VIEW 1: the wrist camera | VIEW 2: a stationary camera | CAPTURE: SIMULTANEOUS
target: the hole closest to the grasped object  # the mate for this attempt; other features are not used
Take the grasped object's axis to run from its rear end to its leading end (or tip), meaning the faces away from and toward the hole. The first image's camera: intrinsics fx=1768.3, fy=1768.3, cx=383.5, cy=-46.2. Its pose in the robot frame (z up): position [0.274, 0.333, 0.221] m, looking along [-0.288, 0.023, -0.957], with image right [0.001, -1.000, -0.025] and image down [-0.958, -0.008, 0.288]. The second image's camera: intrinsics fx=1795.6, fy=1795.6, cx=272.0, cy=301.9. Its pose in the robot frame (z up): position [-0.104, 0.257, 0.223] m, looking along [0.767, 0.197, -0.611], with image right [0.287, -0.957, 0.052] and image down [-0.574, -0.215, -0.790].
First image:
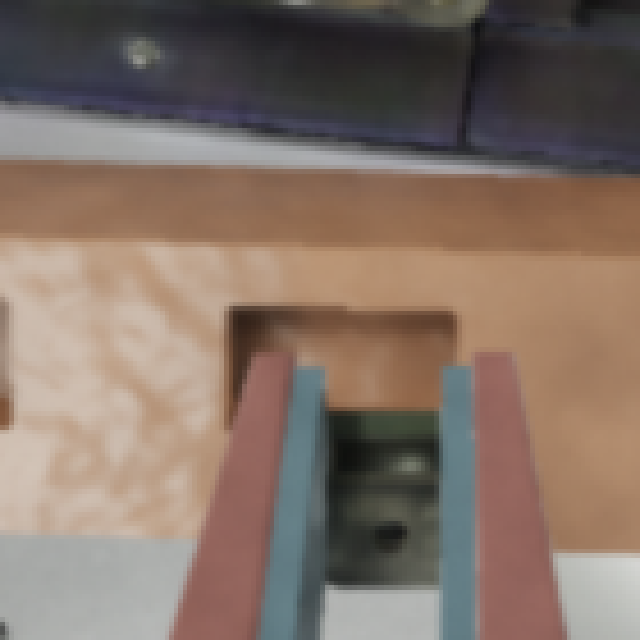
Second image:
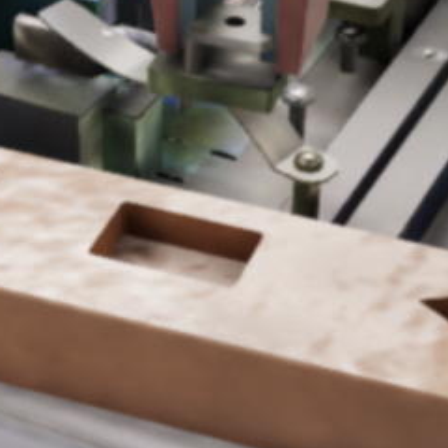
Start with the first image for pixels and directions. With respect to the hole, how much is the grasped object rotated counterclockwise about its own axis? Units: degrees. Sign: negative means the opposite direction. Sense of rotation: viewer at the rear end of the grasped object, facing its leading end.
3
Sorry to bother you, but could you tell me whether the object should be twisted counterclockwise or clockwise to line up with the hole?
Clockwise
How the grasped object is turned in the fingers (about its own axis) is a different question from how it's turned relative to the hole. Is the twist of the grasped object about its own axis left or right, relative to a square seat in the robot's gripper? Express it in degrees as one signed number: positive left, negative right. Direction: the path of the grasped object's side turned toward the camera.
1
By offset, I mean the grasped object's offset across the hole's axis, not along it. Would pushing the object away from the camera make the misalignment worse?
No
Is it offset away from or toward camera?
Toward
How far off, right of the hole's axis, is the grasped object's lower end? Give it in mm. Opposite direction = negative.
4.1
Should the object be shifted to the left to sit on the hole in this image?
Yes
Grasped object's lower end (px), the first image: x=369, y=463
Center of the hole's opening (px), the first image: x=340, y=375
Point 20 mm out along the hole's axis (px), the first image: x=332, y=464
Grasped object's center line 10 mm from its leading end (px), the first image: x=364, y=518
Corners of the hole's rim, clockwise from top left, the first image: x=225, y=304, x=458, y=312, x=453, y=444, x=225, y=436
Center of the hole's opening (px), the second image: x=176, y=243
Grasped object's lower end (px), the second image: x=217, y=85
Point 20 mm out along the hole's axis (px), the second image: x=178, y=154
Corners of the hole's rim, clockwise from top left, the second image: x=123, y=200, x=265, y=233, x=233, y=288, x=86, y=253
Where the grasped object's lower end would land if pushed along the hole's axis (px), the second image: x=212, y=226
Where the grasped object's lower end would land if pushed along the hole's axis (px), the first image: x=377, y=322
